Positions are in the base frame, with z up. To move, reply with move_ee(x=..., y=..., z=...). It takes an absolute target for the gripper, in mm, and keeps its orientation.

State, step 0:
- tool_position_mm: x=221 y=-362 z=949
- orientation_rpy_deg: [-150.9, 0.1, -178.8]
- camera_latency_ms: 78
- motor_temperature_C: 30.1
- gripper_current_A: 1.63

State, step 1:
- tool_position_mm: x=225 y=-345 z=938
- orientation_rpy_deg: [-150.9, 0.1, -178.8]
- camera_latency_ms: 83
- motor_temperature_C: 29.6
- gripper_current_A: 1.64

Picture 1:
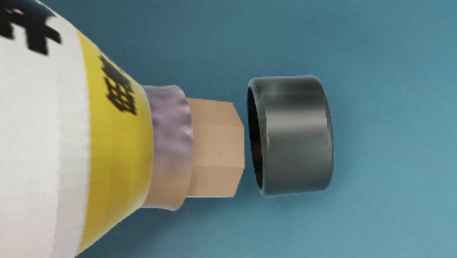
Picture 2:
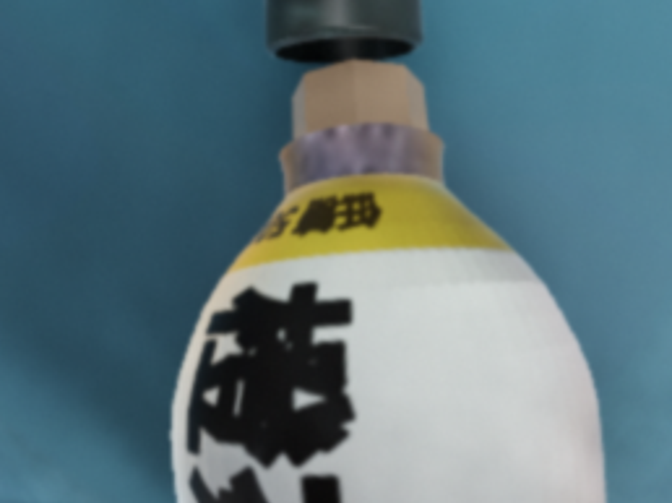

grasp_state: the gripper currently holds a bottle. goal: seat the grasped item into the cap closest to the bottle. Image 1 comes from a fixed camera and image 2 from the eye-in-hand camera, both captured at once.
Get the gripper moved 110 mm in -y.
move_ee(x=225, y=-455, z=938)
